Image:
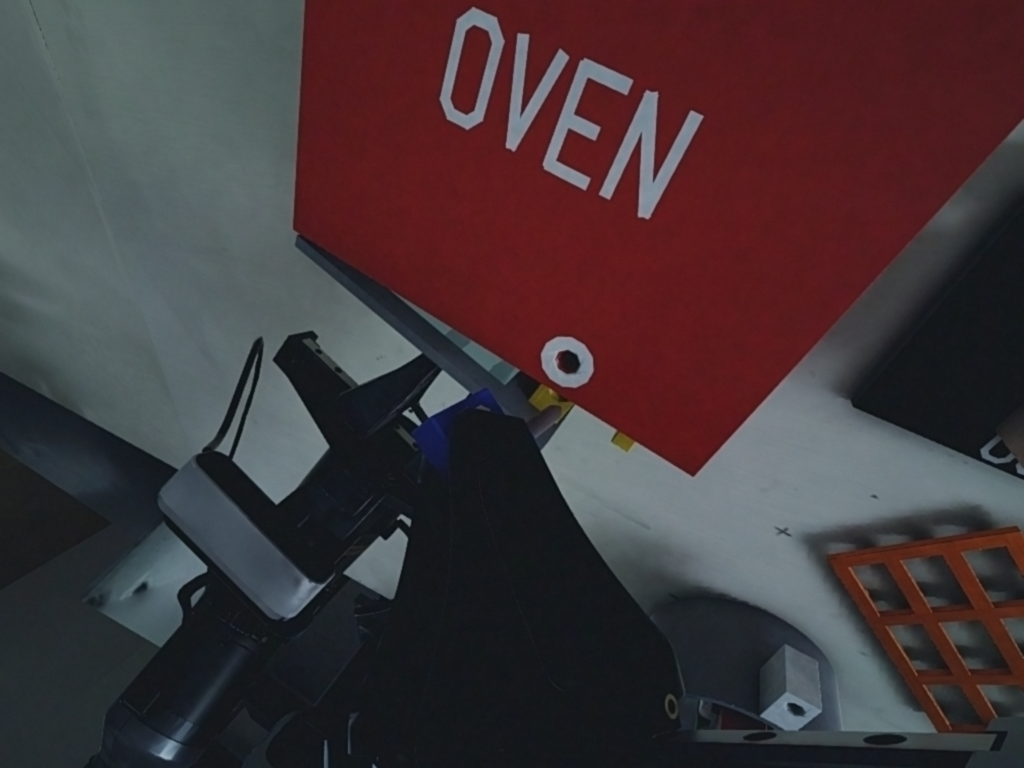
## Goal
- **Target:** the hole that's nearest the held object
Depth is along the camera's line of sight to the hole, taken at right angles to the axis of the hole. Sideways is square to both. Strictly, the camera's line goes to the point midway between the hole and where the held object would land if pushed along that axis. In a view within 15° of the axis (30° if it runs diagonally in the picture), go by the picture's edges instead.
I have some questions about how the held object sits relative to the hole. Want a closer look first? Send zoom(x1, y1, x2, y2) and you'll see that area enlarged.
zoom(490, 310, 630, 450)
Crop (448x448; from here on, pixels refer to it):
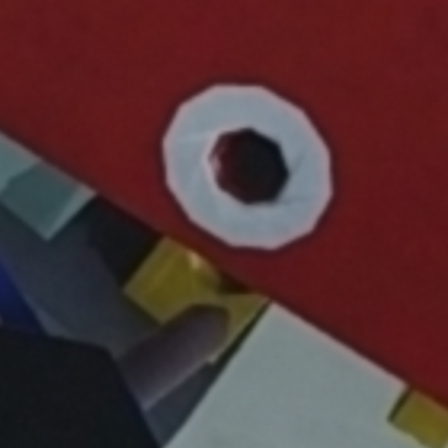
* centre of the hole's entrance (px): (245, 168)
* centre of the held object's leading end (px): (222, 314)
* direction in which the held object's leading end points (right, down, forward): [0.54, -0.30, 0.79]
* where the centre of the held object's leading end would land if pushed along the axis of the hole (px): (262, 262)
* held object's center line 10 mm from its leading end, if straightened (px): (188, 359)

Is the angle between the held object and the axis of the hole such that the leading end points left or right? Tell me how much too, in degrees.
9.2 degrees right

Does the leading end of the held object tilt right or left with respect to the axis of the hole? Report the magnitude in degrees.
9.2 degrees right

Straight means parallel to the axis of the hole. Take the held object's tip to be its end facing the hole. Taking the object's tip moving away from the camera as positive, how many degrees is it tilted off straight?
2.2°

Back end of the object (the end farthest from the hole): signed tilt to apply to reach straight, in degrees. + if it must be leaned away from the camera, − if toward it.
2.2°

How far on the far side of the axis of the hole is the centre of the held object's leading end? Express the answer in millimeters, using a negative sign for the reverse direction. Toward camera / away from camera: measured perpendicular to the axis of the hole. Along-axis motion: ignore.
+8.6

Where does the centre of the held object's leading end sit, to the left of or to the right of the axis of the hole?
right

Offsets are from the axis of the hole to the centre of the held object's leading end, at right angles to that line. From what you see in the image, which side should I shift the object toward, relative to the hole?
The left
